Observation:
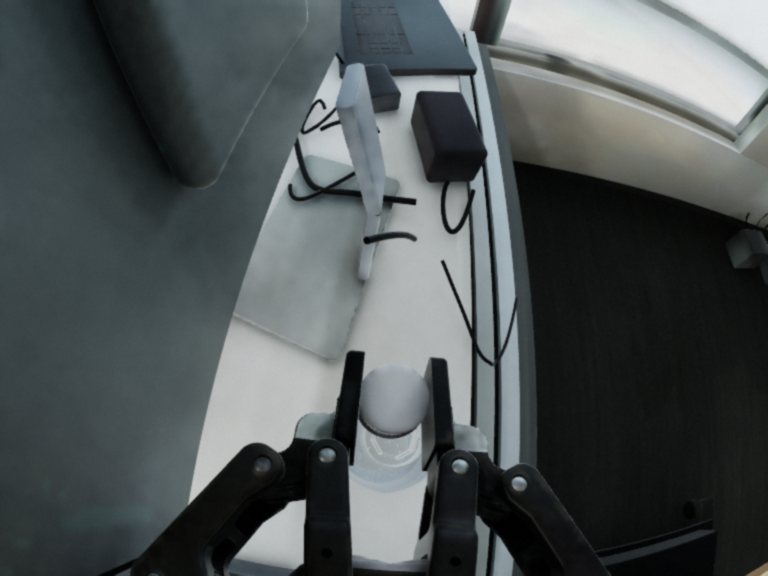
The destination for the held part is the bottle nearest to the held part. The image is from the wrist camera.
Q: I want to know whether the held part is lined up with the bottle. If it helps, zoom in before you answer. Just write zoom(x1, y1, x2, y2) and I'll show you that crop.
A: zoom(310, 320, 480, 490)
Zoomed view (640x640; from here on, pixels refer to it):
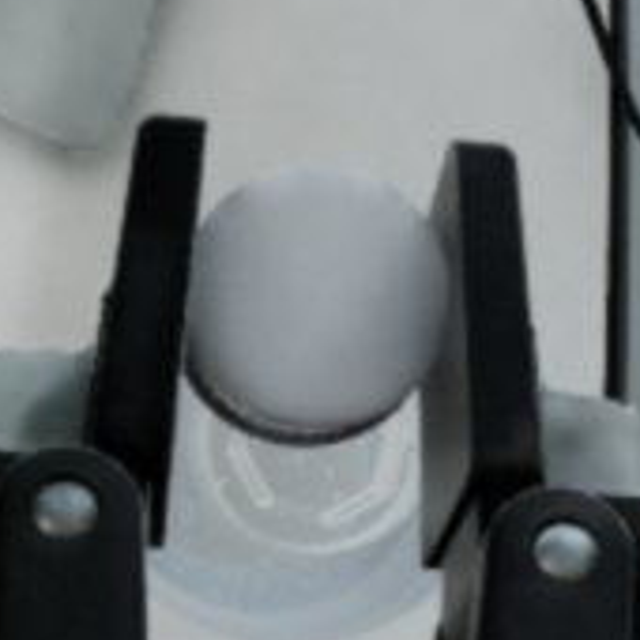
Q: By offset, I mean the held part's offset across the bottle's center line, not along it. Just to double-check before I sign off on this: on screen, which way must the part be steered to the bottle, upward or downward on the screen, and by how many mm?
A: Downward, 12 mm
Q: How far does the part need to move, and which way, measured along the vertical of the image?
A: 12 mm toward the bottom
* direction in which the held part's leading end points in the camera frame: [-0.07, 0.42, 0.90]
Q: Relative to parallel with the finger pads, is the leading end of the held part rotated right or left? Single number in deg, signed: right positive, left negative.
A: -0.4
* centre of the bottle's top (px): (322,439)
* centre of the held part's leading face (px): (303,316)
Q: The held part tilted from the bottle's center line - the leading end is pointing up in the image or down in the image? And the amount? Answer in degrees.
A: down, 0.7°
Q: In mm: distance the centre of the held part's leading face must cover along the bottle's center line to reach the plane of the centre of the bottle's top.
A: Unclear from nearly end-on: probably 13 to 31 mm. A look from the side would settle it.
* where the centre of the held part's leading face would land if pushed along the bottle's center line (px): (284,341)
